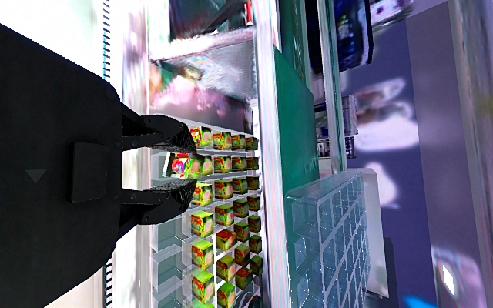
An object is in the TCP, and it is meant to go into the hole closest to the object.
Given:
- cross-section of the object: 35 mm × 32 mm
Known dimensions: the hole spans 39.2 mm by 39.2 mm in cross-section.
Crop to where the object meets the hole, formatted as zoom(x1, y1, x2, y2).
zoom(140, 120, 240, 220)
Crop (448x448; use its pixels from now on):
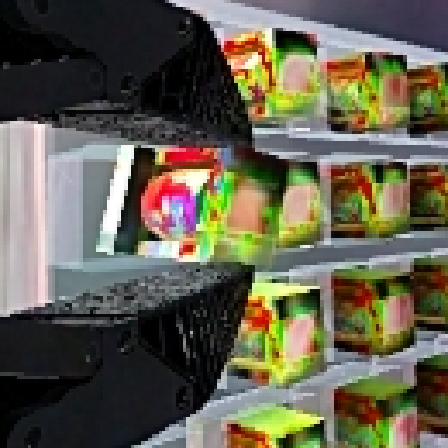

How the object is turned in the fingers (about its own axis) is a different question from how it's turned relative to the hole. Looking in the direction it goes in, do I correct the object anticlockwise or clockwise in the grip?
anticlockwise

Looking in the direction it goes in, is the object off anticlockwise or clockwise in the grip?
clockwise

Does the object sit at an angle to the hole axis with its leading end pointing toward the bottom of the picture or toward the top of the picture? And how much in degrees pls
1° up

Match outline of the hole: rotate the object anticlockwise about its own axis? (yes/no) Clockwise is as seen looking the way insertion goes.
yes

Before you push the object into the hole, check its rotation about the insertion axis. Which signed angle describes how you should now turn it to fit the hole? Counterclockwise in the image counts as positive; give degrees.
+12°

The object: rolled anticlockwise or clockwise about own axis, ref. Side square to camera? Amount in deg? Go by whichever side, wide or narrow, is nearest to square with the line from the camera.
11° clockwise
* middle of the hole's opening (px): [147, 206]
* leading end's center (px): [155, 207]
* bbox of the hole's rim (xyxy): [81, 142, 205, 275]
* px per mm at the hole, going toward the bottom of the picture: 3.0
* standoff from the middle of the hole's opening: 0.35 cm
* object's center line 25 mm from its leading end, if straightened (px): [196, 206]
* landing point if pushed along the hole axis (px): [150, 208]
